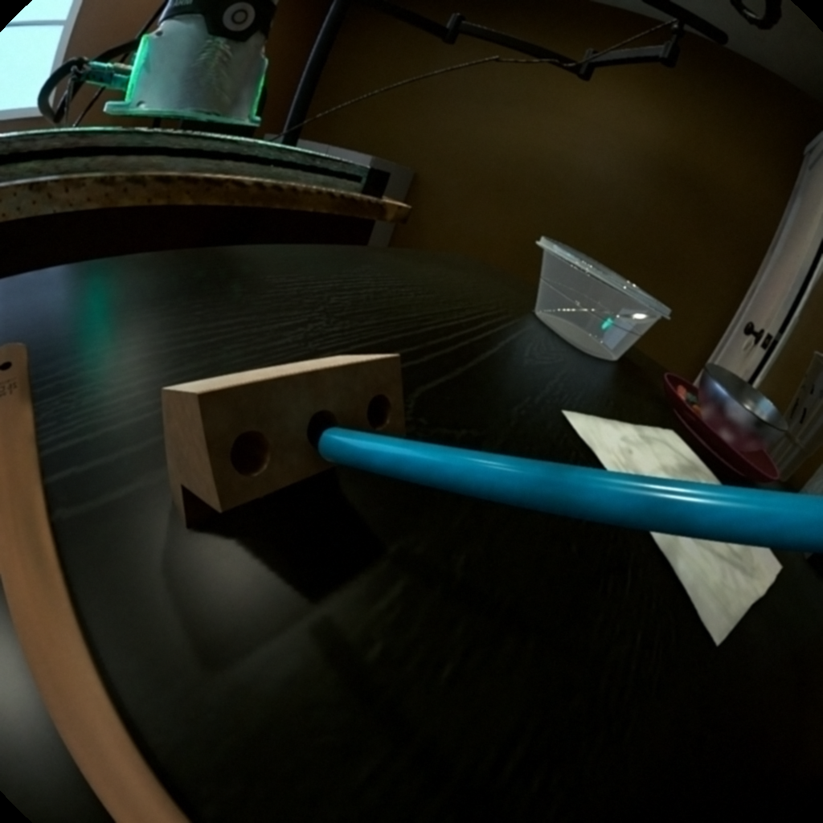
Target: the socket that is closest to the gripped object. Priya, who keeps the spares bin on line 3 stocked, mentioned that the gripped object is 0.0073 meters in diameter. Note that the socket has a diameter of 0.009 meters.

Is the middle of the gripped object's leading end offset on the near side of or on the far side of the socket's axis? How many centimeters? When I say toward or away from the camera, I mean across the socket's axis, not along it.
0.1 cm to the far side
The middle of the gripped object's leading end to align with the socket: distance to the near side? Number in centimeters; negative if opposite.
+0.1
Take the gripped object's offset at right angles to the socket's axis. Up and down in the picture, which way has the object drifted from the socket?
Down
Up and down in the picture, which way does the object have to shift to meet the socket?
Up
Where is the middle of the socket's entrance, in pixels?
(323, 430)
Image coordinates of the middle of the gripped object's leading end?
(329, 443)
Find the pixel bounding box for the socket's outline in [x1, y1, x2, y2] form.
[307, 409, 338, 450]
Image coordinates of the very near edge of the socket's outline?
(307, 426)
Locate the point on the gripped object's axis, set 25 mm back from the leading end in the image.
(421, 463)
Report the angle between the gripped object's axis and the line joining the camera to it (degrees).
40.9
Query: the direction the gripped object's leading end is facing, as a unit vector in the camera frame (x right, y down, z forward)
[-0.79, -0.08, 0.61]
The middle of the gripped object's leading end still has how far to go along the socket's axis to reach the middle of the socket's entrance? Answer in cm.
0.2 cm
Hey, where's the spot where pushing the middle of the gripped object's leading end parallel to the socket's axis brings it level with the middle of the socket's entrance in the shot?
(323, 442)
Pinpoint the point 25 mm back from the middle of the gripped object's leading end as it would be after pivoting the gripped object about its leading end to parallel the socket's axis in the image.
(422, 462)
